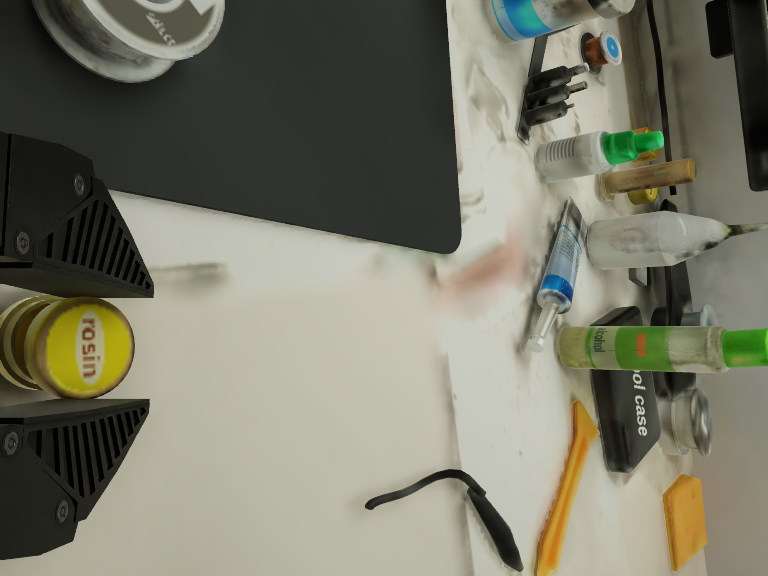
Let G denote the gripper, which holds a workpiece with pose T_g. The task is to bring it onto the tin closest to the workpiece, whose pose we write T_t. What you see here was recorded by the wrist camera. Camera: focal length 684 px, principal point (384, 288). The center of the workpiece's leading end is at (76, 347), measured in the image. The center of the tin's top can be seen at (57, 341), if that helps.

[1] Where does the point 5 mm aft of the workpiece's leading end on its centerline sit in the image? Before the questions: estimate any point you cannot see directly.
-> (84, 347)

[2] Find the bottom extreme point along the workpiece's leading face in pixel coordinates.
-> (77, 398)

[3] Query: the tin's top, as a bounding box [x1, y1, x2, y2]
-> [10, 298, 100, 385]

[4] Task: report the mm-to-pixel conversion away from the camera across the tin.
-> 3.3

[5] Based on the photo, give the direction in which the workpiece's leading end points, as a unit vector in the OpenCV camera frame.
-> [-0.77, 0.06, 0.63]

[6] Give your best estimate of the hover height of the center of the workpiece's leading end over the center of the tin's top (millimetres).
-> 13.0

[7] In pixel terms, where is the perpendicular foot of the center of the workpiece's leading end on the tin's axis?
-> (75, 340)

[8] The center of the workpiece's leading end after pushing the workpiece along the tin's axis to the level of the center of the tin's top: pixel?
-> (58, 348)

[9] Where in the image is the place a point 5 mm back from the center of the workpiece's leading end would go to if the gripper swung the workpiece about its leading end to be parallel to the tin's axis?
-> (83, 347)

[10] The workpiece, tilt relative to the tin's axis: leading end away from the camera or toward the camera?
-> Toward

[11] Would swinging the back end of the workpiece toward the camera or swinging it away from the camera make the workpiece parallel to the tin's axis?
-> Toward
